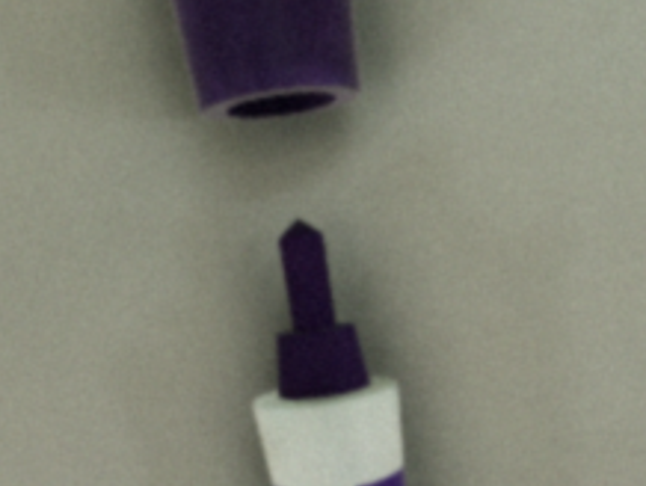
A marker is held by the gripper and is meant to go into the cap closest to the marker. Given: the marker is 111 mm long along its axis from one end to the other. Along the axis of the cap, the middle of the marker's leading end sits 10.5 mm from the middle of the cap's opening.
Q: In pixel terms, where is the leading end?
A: (297, 217)

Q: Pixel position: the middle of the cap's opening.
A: (281, 105)

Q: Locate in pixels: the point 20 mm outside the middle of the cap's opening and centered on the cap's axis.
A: (315, 307)

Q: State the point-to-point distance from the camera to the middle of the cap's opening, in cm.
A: 8.5 cm

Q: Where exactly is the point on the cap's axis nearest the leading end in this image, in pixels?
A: (300, 216)

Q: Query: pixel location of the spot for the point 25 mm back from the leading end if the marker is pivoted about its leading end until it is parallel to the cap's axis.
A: (335, 437)

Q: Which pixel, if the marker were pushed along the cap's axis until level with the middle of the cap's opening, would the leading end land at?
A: (279, 110)

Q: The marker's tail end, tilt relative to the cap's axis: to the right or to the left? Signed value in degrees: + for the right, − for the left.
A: -1

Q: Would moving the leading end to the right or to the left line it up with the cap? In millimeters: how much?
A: Right, 0.3 mm

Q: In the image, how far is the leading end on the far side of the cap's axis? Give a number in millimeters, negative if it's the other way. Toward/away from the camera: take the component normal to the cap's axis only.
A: 2.4

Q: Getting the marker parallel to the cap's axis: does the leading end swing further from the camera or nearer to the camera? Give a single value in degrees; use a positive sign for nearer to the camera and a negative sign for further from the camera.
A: 1

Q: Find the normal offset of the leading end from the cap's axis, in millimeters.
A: 2.4 mm
